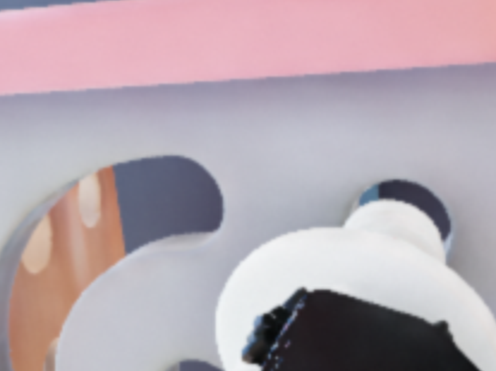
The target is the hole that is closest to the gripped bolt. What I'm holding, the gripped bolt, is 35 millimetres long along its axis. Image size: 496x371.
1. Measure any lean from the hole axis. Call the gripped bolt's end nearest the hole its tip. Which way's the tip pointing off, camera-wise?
Toward the camera.
